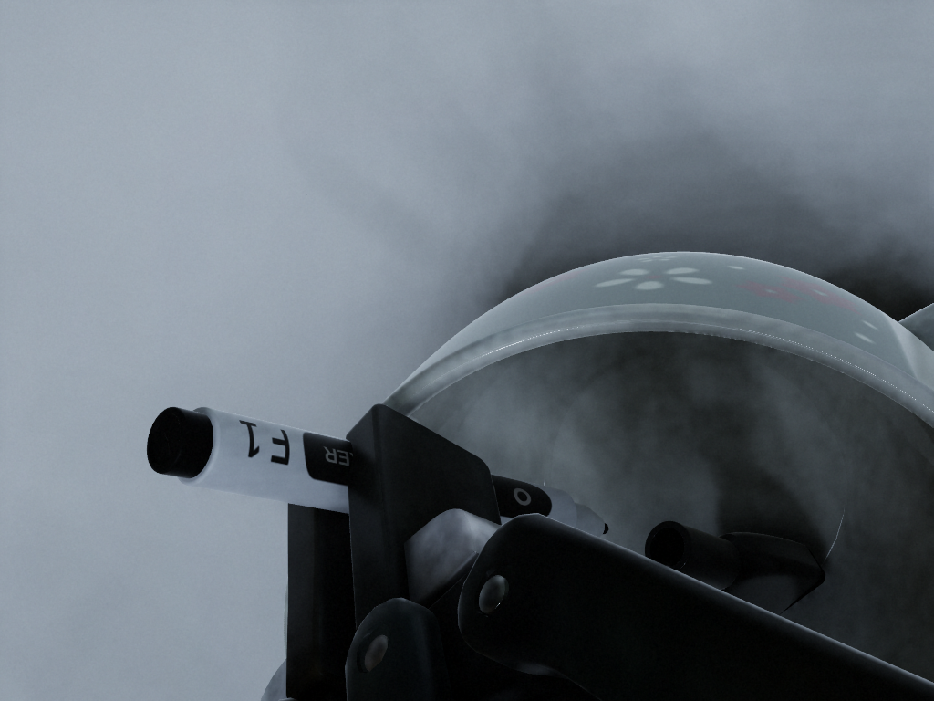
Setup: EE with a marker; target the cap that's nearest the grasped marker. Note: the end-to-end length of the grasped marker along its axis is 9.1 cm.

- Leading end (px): (608, 529)
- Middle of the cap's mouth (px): (666, 547)
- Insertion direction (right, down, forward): [0.67, 0.30, 0.68]
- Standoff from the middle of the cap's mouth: 15.1 mm
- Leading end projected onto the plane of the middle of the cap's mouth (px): (656, 545)
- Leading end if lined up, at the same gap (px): (619, 532)
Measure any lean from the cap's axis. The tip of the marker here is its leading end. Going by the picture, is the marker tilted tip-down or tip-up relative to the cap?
tip-up
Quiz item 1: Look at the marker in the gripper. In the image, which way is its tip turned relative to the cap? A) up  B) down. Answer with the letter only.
A
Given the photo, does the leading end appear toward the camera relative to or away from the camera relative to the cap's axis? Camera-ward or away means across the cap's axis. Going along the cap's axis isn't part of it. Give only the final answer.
Away
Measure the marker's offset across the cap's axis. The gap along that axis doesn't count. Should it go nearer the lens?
Yes
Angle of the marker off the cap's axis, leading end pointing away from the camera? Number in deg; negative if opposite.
1
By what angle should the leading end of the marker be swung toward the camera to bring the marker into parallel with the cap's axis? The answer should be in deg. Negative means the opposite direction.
1
